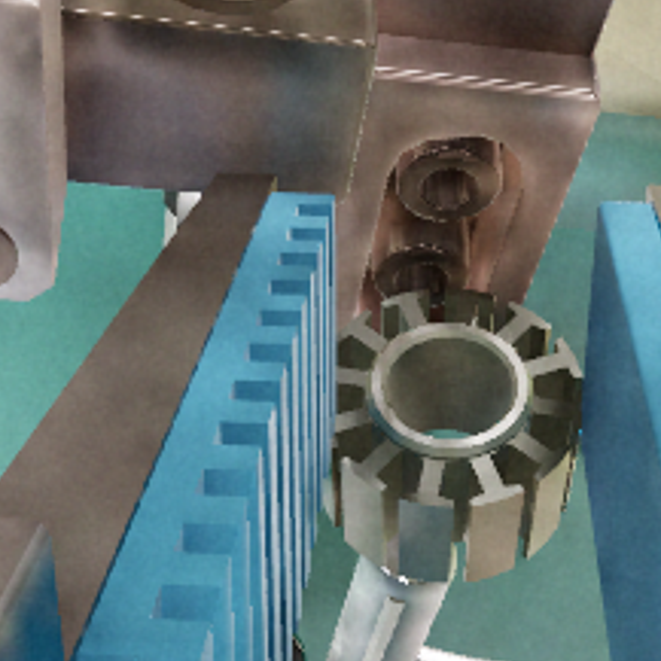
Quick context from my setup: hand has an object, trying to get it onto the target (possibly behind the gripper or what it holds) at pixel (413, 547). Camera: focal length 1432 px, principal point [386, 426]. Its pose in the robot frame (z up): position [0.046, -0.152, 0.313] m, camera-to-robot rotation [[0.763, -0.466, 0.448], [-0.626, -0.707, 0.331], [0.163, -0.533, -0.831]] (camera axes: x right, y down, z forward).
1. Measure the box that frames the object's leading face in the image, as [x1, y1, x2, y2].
[320, 380, 568, 590]
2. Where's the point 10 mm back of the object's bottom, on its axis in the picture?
[449, 396]
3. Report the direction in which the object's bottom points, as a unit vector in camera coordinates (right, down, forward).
[0.00, 0.57, 0.82]
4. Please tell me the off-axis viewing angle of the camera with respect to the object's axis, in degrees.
33
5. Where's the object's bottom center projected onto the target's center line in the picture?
[440, 476]
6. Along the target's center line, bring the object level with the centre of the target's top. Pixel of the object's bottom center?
[416, 550]
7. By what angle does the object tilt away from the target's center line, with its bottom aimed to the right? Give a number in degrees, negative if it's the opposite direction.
10
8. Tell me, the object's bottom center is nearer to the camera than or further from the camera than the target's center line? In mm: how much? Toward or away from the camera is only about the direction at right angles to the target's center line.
0 mm
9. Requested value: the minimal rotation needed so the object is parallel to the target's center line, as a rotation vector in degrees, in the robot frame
[8, 6, 0]
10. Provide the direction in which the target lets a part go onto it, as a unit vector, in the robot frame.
[0.00, 0.00, -1.00]
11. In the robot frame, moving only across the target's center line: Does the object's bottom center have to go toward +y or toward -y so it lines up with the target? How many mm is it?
0 mm
